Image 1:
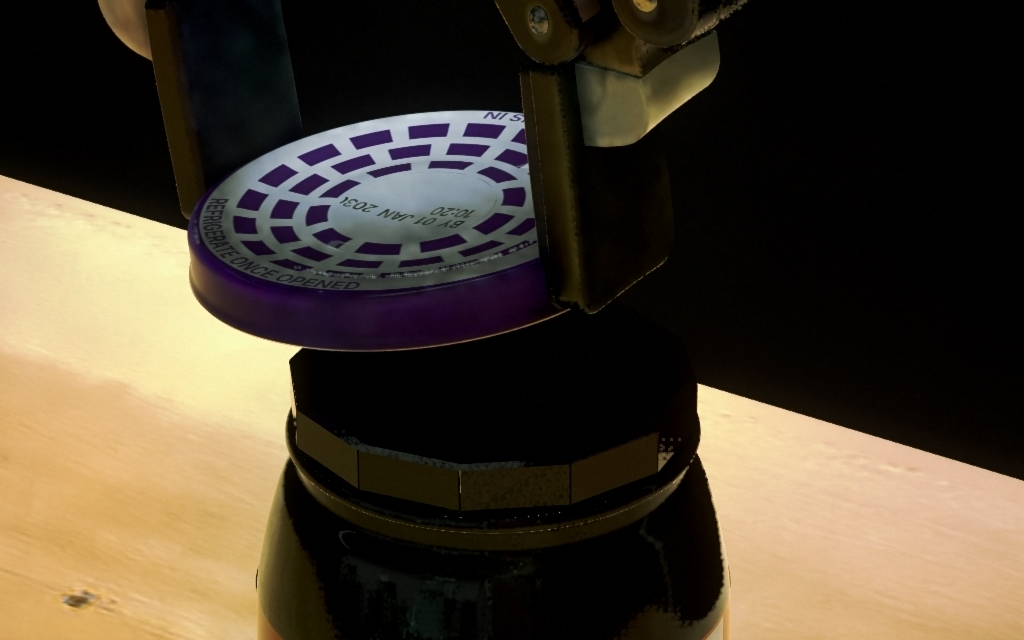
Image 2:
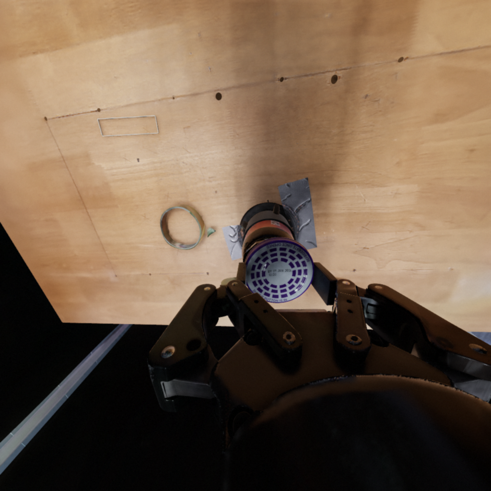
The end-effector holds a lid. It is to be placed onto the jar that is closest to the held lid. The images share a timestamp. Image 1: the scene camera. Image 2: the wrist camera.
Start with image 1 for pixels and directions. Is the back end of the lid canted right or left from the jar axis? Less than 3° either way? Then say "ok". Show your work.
Leading end at (420, 250)
10 mm back along its center line: (412, 187)
If it were straight, that would be at (419, 187)
The difference has a component of 7.0 px left
At about 6.98 px/mm, that's 7.0 / 6.98 = 1.0 mm
Its back end leans asin(1.0 / 10) = 6° that way, so its leading end points right
Final answer: left
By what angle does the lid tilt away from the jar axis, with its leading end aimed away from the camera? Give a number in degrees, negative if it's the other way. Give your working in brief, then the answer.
If it were straight, the lid would be seen about 65° from end-on
It's seen about 66° from end-on
Its back end leans 66 - 65 = 1° away from the camera, so its leading end points towards the camera
Final answer: -1
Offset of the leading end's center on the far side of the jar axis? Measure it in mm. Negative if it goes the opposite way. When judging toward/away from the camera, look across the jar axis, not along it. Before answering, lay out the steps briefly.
Image 1: leading end at (420, 250), jar at (492, 372)
Image 2: leading end at (277, 269), jar at (269, 266)
Let g be the gap along the axis, d the offset away from image 1's camera, and s the offset to the right in image 1
s ≈ -10.2 mm
In image 1 it looks 17.7 mm out along the axis: 0.89 g + 0.46 d = 17.7
In image 2 it looks 7.8 mm across the axis (right is positive): 0.57 d - 0.82 s = 7.8
Solving: g = 20.4 mm, d = -1.0 mm
Final answer: -1.0
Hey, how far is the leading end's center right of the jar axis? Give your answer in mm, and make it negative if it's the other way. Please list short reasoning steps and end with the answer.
Leading end at (420, 250), jar at (492, 372)
Gap along the axis ≈ 20.4 mm
Pushed straight on, it lands at (423, 375)
Its miss has a component of 69.2 px left
Scale that way ≈ 6.81 px/mm
Offset = 69.2 / 6.81 = 10.2 mm
Final answer: -10.2
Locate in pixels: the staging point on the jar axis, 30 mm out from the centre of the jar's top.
(490, 186)
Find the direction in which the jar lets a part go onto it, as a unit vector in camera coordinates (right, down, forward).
[0.01, 0.89, 0.45]
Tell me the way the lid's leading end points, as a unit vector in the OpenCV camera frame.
[0.11, 0.90, 0.42]
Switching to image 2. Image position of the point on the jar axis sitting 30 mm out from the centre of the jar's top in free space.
(270, 281)
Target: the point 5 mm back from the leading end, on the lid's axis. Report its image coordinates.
(278, 272)
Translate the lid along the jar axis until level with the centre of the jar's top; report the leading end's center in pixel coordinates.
(276, 260)
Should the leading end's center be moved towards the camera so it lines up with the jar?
no
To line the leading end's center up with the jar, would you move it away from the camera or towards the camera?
away
